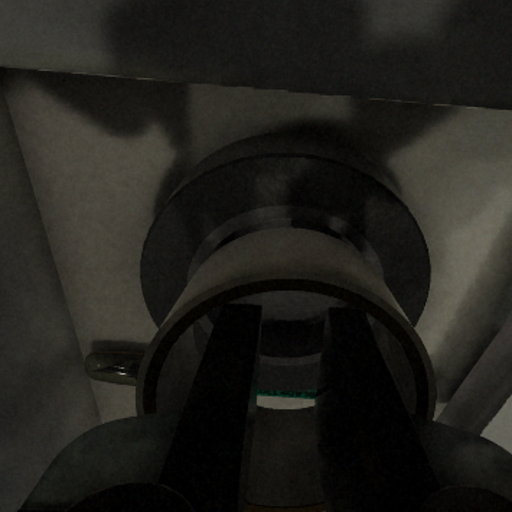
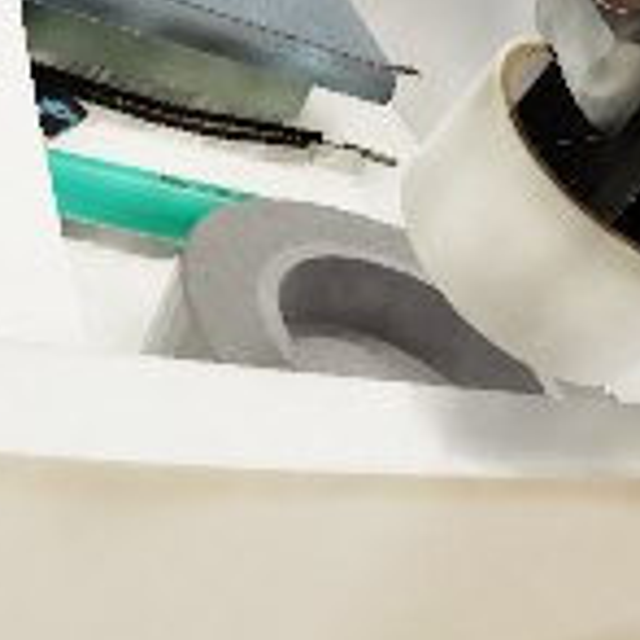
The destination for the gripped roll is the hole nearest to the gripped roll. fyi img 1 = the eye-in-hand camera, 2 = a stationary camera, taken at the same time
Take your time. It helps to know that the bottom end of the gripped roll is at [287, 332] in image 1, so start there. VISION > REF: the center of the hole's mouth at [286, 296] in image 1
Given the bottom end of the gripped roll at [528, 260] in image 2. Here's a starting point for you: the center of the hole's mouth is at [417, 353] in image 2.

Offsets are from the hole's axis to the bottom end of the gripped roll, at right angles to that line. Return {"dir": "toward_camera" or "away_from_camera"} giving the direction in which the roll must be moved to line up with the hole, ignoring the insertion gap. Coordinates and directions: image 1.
{"dir": "away_from_camera"}
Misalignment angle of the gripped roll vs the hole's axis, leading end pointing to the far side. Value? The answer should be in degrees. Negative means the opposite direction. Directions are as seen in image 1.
13
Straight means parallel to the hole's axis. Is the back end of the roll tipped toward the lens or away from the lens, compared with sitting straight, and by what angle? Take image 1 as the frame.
Toward the lens, 13°
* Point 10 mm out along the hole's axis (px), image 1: [285, 319]
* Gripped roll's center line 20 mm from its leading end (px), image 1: [287, 397]
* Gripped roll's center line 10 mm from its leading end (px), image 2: [568, 215]
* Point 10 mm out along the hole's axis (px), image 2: [445, 302]
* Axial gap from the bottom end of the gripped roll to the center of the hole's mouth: 26.1 mm
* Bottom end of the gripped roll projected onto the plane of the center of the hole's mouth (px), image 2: [449, 398]
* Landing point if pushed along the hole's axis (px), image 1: [288, 264]
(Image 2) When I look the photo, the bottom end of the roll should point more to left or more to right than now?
right
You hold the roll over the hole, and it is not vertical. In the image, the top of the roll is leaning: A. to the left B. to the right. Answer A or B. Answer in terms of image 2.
B
